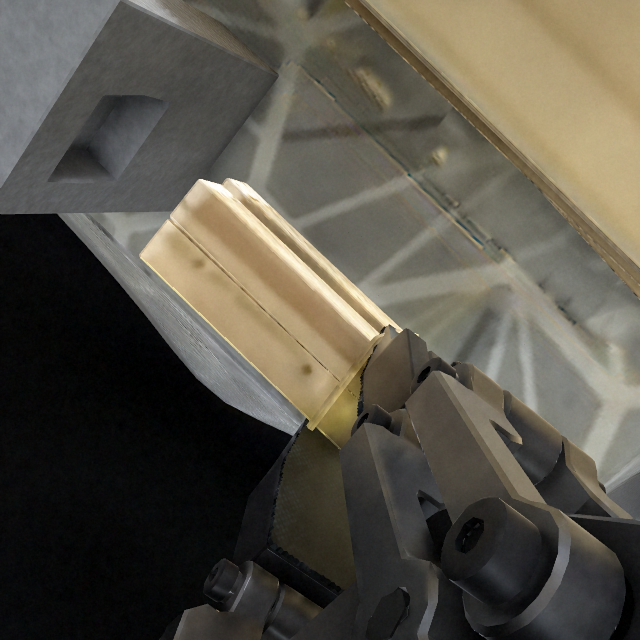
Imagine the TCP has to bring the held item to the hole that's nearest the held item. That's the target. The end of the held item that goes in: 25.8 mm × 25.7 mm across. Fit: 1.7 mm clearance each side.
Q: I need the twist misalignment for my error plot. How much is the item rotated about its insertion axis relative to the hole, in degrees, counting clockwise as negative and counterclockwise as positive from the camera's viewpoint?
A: -5.4°
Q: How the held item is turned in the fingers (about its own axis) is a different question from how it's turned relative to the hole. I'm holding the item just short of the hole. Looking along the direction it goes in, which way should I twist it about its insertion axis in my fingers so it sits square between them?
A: Counterclockwise
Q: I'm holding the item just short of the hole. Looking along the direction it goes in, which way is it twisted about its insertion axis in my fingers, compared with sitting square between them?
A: Clockwise
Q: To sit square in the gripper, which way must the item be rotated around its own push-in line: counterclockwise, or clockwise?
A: It must be rotated counterclockwise, by 6.5 degrees.
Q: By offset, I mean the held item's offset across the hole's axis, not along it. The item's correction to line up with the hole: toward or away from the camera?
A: Away
